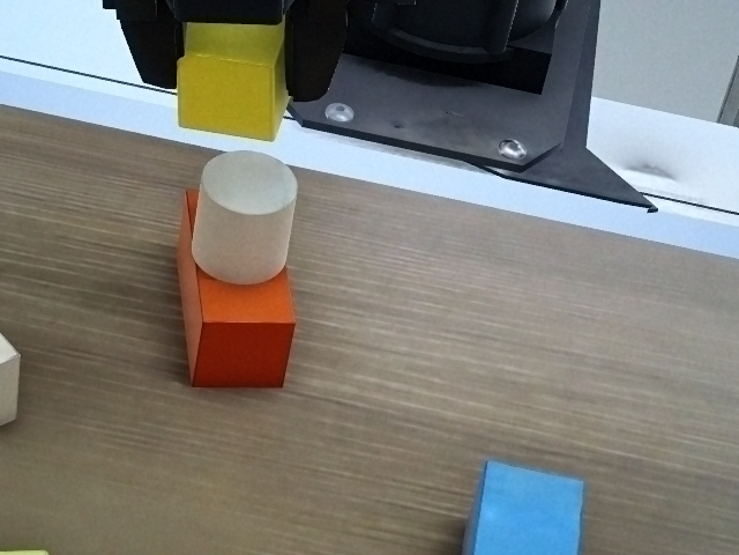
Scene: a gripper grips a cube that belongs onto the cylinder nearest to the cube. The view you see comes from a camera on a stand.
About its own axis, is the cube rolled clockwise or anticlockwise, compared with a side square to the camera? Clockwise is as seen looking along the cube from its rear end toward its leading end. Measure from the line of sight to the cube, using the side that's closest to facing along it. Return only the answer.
clockwise
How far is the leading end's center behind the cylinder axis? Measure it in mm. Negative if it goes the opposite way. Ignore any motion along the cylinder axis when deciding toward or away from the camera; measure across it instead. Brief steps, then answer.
Leading end at [237, 104], cylinder at [250, 181]
Gap along the axis ≈ 26.7 mm
Pushed straight on, it lands at [227, 172]
Its miss has a component of 5.6 px away from the viewer
Scale that way ≈ 2.13 px/mm
Offset = 5.6 / 2.13 = 2.6 mm
So: 2.6
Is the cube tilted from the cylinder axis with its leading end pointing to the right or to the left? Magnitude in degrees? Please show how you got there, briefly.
Leading end at [237, 104]
20 mm back along its center line: [237, 52]
If it were straight, that would be at [245, 51]
The difference has a component of 8.0 px to the left
At about 3.43 px/mm, that's 8.0 / 3.43 = 2.3 mm
Its rear end leans asin(2.3 / 20) = 7° that way, so its leading end points to the right
So: right, 7 deg
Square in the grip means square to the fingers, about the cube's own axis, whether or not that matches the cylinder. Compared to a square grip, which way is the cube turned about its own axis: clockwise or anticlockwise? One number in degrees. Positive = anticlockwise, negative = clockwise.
-11
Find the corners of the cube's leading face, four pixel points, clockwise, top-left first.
[201, 66], [296, 81], [274, 143], [177, 128]
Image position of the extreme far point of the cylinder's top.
[254, 150]
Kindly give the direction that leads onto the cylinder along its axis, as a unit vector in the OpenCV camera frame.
[-0.16, 0.72, 0.67]
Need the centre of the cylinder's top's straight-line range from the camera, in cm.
67.3 cm
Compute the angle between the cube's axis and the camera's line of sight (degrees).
50 deg
